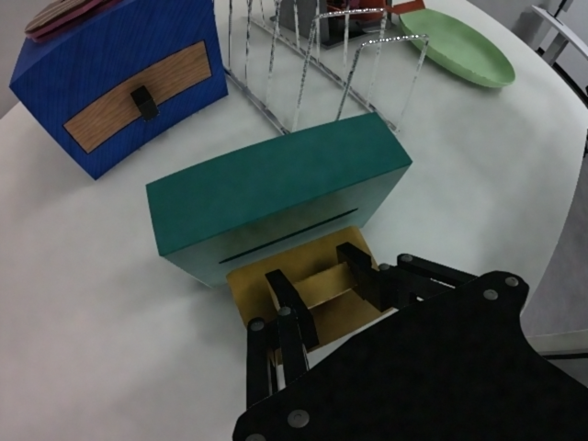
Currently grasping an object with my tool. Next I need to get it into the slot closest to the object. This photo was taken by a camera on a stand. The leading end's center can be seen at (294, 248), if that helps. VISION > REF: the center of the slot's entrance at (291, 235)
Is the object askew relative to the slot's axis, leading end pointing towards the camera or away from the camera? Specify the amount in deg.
away, 0.9°

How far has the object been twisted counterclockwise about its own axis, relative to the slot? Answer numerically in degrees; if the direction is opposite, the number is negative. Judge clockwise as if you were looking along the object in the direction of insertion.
-3.9

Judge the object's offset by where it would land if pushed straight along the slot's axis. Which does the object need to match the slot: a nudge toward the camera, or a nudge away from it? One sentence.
It needs a nudge toward the camera.

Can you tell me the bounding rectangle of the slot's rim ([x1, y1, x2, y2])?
[217, 206, 359, 264]

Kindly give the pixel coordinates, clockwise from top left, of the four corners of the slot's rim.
(217, 262), (359, 206), (356, 210), (220, 264)

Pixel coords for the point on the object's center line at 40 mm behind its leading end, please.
(329, 324)

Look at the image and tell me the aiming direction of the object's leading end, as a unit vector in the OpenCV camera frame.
[-0.40, -0.85, 0.34]

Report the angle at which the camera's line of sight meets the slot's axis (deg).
73.5°

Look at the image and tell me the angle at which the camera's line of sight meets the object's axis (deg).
75.4°

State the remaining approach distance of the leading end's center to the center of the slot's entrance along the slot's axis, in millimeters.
4 mm

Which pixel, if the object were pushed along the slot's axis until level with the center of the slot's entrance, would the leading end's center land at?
(290, 240)
